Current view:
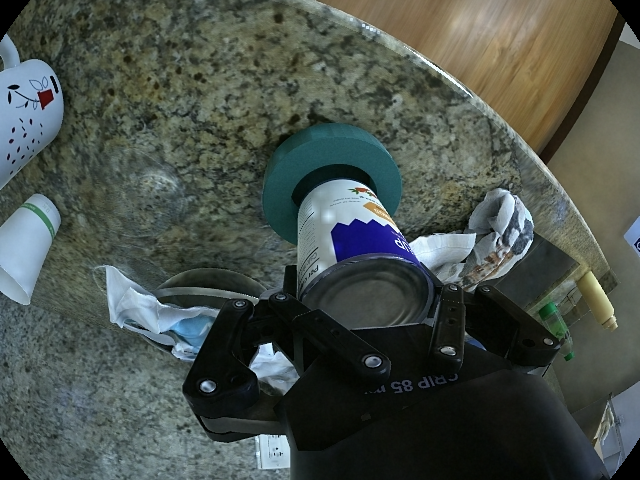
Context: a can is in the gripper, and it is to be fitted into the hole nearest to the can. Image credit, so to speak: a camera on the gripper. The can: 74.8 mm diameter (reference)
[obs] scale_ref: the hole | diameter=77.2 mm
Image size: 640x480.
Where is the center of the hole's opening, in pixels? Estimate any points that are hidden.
[334, 202]

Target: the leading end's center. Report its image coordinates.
[340, 218]

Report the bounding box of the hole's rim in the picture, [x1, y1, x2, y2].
[290, 163, 377, 233]

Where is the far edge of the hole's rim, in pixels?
[343, 232]

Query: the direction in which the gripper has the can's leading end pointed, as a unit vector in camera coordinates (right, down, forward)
[-0.07, -0.52, 0.85]

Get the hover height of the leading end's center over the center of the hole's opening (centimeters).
0.97 cm

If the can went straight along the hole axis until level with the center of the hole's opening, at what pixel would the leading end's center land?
[338, 211]

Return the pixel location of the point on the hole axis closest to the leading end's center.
[336, 209]

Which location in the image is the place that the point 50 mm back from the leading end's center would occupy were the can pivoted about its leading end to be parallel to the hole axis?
[352, 262]

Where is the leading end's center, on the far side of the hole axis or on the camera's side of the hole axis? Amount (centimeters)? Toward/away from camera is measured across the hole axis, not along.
Far side, 1.08 cm

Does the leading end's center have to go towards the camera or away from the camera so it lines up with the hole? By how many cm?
Towards, 1.08 cm

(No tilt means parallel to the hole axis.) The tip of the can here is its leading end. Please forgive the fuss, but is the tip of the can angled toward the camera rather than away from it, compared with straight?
No
